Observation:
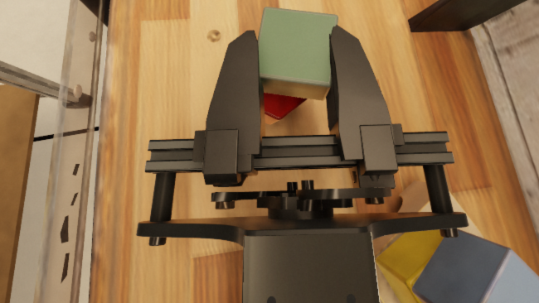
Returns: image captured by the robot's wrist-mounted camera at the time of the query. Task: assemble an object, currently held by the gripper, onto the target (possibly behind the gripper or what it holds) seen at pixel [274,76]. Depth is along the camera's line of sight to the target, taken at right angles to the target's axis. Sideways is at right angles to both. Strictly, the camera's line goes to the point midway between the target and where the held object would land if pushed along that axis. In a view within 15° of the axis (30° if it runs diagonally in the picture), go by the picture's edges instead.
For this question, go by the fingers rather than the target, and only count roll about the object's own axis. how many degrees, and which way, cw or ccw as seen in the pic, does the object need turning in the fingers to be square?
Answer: 10° ccw
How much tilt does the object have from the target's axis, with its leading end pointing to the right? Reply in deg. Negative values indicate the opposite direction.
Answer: +10
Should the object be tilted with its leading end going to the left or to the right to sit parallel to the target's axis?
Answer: Left
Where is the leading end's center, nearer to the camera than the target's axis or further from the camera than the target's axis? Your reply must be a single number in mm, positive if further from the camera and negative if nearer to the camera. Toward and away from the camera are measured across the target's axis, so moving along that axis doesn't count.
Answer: +4.6
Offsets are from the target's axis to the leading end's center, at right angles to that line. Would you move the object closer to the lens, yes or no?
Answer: Yes
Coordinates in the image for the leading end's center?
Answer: (295, 65)
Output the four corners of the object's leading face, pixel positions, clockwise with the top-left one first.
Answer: (268, 32), (331, 40), (324, 101), (258, 92)
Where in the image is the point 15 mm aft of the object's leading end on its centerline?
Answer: (295, 54)
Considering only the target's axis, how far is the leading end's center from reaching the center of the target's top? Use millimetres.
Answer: Can't tell exactly from nearly end-on: probably 5 to 23 mm. A look from the side would help.
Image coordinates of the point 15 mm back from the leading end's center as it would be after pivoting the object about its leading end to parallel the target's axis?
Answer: (301, 56)
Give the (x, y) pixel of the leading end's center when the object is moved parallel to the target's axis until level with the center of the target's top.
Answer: (289, 74)
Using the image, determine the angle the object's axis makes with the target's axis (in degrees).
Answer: 11°
